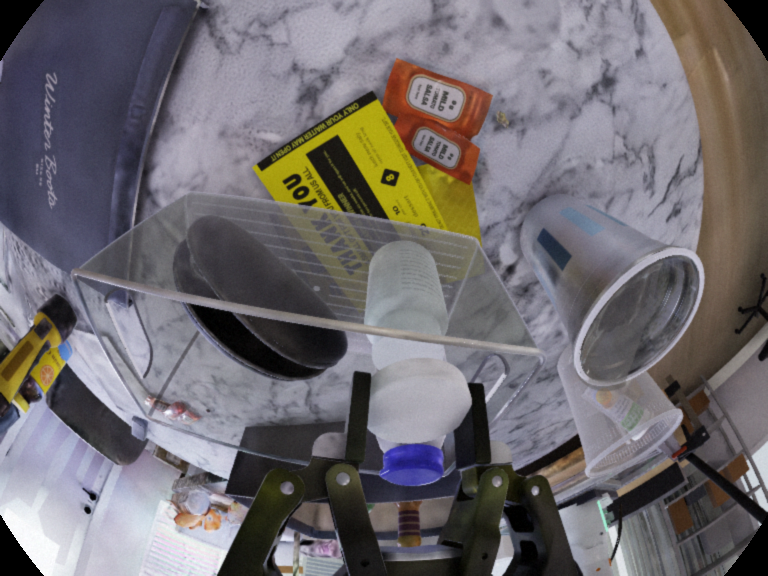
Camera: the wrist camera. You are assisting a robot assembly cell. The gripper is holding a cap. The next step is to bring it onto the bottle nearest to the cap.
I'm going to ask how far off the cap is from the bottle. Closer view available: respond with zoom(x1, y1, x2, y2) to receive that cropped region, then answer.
zoom(330, 240, 540, 450)
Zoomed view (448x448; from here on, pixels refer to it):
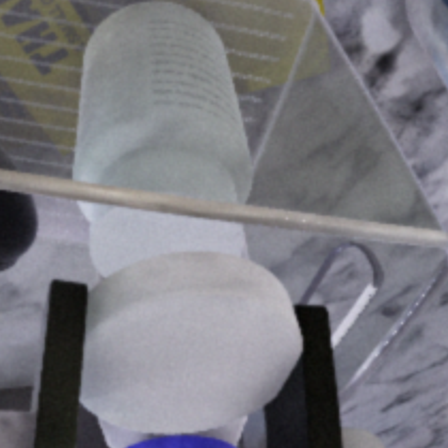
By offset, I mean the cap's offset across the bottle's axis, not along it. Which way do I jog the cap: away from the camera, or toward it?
away
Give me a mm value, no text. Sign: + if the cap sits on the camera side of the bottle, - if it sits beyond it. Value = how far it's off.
13.6
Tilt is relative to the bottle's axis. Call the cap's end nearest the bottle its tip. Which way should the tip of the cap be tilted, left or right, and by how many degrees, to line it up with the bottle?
Right, 3 degrees
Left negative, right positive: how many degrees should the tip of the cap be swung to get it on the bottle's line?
3°
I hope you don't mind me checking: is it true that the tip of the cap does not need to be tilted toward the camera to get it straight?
No
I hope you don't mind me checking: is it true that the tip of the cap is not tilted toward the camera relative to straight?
Yes
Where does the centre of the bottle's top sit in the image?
(166, 249)
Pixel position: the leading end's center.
(181, 332)
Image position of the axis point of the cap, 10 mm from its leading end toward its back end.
(187, 369)
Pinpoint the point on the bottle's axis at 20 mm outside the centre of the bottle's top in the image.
(170, 309)
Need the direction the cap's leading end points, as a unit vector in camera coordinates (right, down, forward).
[-0.04, -0.48, 0.88]
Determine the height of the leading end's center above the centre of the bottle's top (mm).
37.1 mm
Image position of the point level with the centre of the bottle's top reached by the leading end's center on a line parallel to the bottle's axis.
(171, 211)
